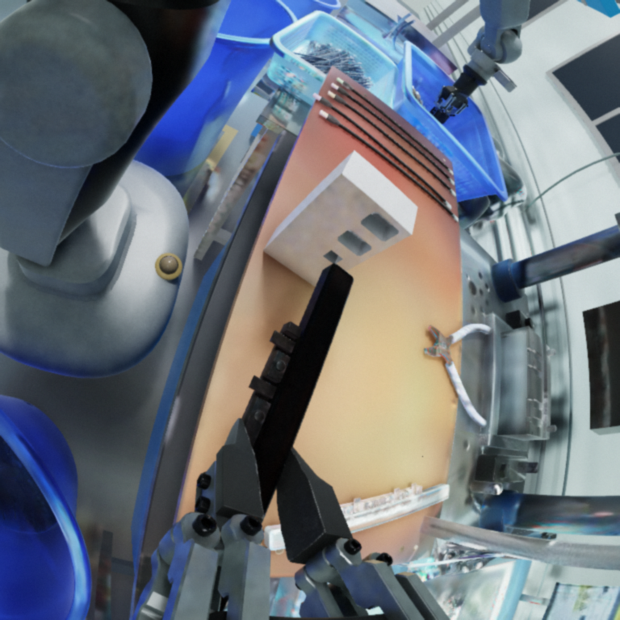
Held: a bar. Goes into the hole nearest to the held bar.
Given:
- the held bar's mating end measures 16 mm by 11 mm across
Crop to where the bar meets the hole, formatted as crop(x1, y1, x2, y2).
crop(270, 200, 430, 360)
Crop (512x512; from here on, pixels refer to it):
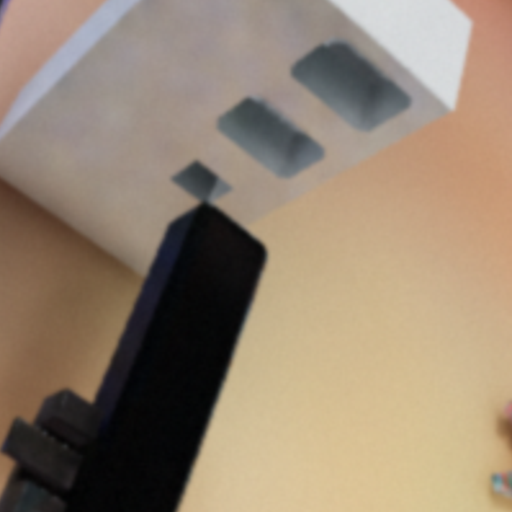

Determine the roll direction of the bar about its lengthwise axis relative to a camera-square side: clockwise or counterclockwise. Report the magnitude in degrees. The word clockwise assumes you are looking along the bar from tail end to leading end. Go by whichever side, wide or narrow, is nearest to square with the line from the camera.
Clockwise, 26 degrees

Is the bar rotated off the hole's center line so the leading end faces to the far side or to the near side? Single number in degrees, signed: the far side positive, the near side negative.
1

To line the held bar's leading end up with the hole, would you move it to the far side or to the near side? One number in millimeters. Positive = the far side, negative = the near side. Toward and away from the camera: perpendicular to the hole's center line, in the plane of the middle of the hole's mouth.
4

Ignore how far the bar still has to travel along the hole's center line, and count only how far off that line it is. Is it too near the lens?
Yes

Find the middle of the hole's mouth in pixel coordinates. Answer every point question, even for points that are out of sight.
(270, 138)

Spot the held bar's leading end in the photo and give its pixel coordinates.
(222, 231)

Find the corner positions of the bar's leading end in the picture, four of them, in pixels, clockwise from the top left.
(171, 217), (208, 193), (274, 245), (235, 266)

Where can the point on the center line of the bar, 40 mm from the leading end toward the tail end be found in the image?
(145, 428)

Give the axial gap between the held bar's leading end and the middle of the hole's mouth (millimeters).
27 mm

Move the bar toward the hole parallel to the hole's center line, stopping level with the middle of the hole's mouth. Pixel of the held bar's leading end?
(264, 123)
